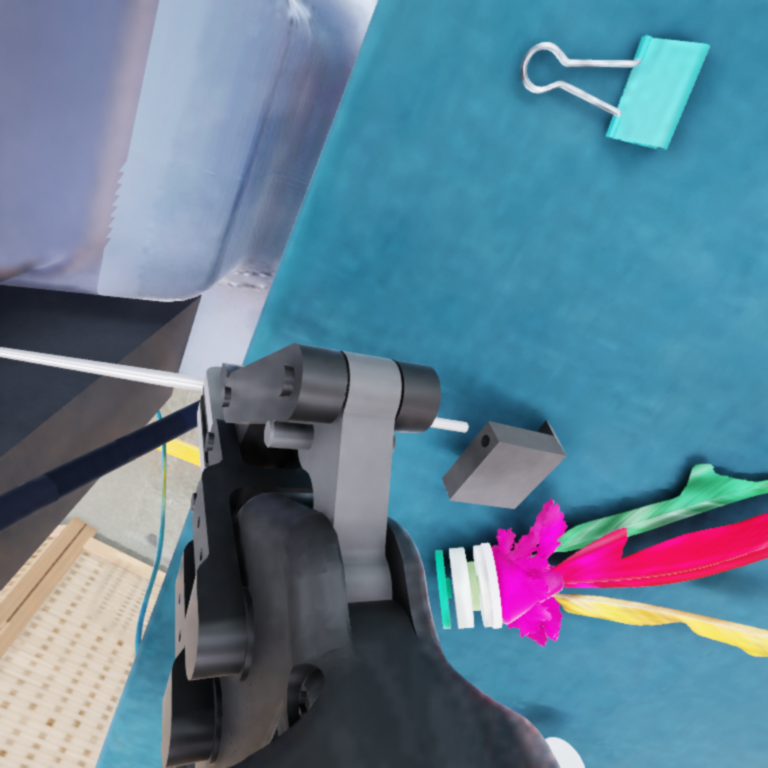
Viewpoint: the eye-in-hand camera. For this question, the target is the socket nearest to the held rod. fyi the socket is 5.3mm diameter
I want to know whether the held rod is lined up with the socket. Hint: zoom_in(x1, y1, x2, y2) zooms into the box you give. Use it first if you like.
zoom_in(420, 380, 520, 480)
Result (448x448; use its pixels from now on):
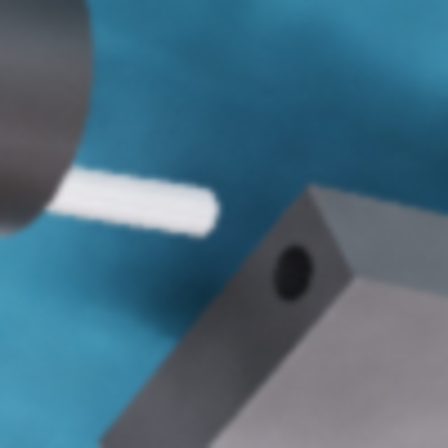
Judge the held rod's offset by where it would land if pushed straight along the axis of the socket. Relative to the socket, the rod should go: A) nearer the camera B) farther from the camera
A
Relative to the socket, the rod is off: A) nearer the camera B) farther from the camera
B
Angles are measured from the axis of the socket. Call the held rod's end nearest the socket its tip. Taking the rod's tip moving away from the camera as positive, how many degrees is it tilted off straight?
-4°
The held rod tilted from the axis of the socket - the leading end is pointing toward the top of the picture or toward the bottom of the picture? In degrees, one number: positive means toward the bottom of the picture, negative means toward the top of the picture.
-2
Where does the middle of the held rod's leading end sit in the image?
[207, 213]
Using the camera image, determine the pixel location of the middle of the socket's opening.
[292, 273]
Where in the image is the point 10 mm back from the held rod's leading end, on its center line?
[117, 198]
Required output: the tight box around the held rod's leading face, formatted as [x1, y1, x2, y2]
[194, 190, 220, 235]
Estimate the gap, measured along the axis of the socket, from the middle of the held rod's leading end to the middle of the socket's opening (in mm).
6 mm
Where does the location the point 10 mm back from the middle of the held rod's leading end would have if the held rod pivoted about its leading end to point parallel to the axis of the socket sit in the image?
[122, 194]
